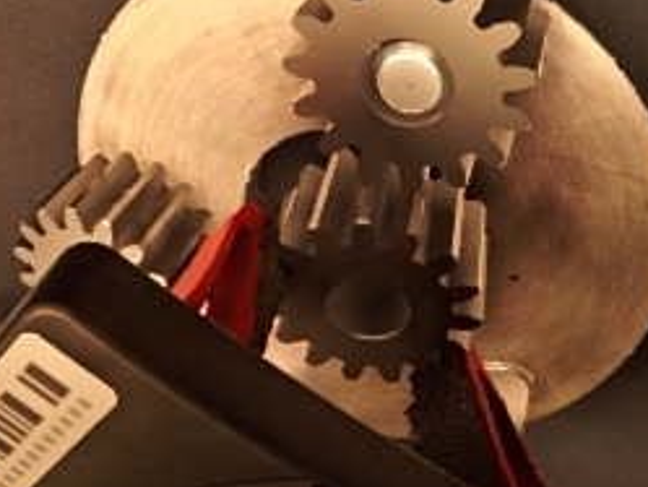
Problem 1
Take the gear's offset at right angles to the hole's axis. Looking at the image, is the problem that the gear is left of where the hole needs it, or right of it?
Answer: It's right of it.
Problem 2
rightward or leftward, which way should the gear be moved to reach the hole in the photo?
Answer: leftward
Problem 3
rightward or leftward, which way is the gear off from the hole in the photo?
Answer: rightward
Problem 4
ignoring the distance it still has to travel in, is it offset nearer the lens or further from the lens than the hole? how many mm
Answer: nearer the lens, 8.9 mm
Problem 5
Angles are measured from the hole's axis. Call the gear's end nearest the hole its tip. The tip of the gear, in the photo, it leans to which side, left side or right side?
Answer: left
